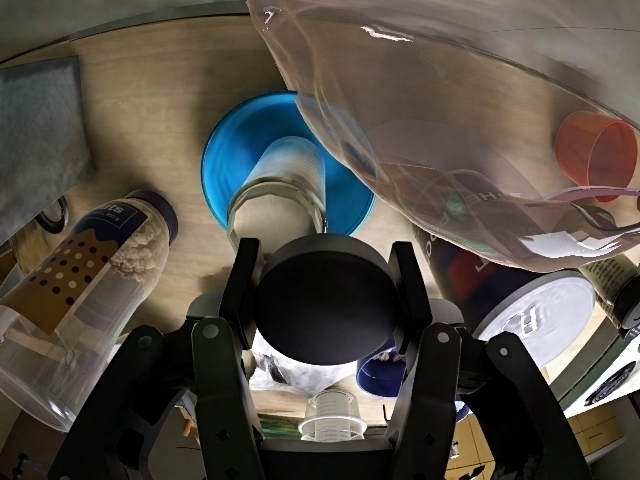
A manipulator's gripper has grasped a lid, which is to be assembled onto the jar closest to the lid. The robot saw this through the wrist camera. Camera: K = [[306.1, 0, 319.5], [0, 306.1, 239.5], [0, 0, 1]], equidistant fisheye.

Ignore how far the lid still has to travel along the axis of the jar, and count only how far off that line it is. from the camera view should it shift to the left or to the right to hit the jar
to the left

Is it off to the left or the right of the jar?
right
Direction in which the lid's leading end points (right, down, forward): [0.01, -0.43, 0.91]
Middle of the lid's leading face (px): [326, 295]

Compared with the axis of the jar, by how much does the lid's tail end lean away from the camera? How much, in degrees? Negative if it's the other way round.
-7

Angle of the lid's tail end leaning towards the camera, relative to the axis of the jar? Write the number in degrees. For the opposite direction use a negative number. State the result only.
+7
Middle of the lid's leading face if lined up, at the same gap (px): [259, 286]
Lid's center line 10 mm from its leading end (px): [326, 312]
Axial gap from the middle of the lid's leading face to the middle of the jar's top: 35.5 mm
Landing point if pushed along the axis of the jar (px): [326, 243]

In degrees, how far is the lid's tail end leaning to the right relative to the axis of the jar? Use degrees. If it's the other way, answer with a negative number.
-1

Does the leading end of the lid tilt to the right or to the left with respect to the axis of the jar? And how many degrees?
1° right
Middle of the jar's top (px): [272, 235]
